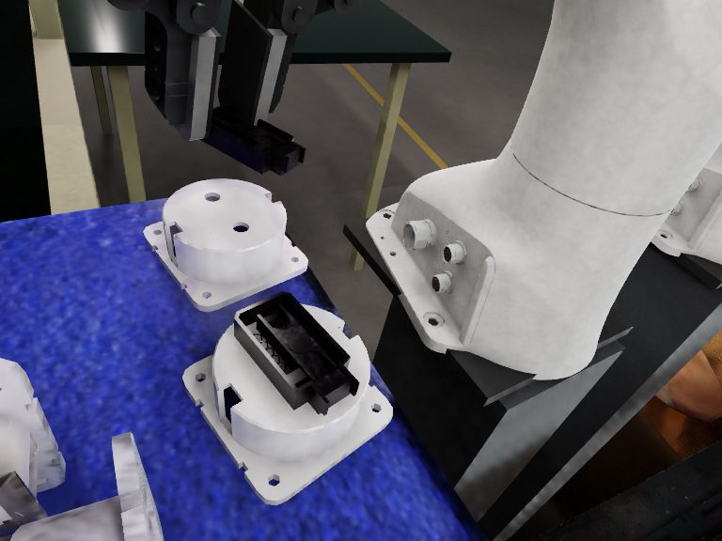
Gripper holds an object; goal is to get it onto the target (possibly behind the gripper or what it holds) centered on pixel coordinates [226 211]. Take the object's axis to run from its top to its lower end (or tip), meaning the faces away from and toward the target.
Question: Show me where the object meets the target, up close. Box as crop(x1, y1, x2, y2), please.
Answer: crop(80, 30, 400, 350)
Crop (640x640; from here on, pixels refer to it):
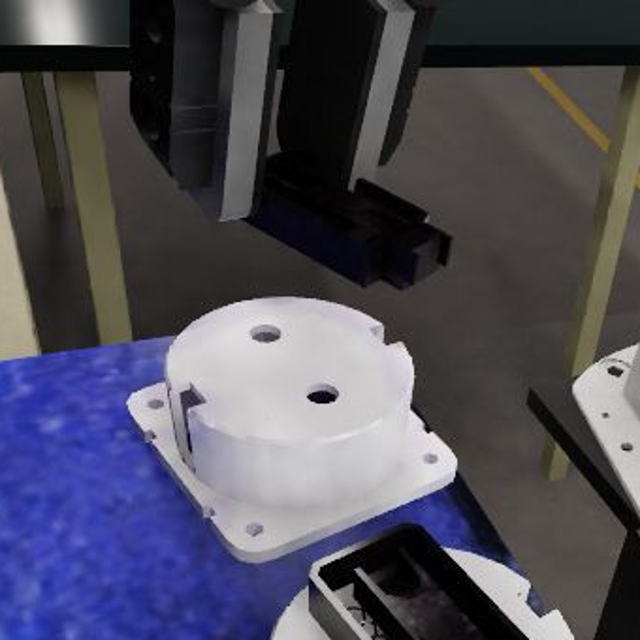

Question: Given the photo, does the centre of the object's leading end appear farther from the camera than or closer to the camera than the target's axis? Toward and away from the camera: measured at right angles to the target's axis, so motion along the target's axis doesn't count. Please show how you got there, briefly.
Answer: Lower end at [338, 238], target at [292, 362]
Gap along the axis ≈ 18.0 mm
Pushed straight on, it lands at [336, 325]
Its miss has a component of 38.7 px farther from the camera
Scale that way ≈ 3.33 px/mm
Offset = 38.7 / 3.33 = 11.6 mm
Final answer: Farther

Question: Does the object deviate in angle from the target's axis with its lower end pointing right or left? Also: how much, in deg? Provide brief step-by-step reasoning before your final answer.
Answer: Lower end at [338, 238]
10 mm back along its center line: [344, 184]
If it were straight, that would be at [340, 184]
The difference has a component of 4.9 px right
At about 6.27 px/mm, that's 4.9 / 6.27 = 0.8 mm
Its top leans asin(0.8 / 10) = 5° that way, so its lower end points left
Final answer: 5 deg left
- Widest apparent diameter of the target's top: 251 px
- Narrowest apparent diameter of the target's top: 145 px
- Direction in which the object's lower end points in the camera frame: [-0.25, 0.72, 0.65]
